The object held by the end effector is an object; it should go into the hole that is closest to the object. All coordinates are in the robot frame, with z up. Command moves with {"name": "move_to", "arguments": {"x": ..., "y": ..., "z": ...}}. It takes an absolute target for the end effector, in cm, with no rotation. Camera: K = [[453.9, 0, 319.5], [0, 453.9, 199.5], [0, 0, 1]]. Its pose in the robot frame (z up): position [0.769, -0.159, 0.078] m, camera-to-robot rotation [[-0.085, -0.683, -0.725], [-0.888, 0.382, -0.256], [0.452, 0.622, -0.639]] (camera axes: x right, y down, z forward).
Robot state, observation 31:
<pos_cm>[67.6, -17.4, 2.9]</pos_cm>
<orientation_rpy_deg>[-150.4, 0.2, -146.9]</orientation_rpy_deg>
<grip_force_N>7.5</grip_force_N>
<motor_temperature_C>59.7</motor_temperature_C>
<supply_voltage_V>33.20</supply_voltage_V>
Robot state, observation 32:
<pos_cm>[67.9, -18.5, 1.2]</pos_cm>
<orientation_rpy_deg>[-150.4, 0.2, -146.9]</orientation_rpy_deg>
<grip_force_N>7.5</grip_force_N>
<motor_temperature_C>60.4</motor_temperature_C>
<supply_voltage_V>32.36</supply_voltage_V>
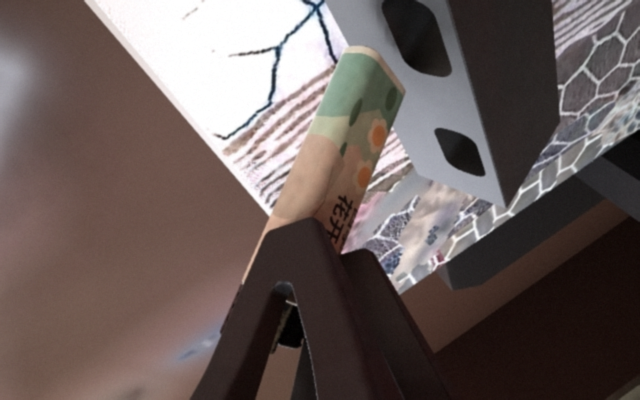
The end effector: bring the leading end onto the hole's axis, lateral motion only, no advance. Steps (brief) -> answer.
Now at [67.9, -18.5, 1.2]
Move by [0.0, -0.2, 0.5]
x: 67.9 + 0.0 = 67.9
y: -18.5 - 0.2 = -18.7
z: 1.2 + 0.5 = 1.7
Final answer: {"name": "move_to", "arguments": {"x": 67.9, "y": -18.7, "z": 1.7}}
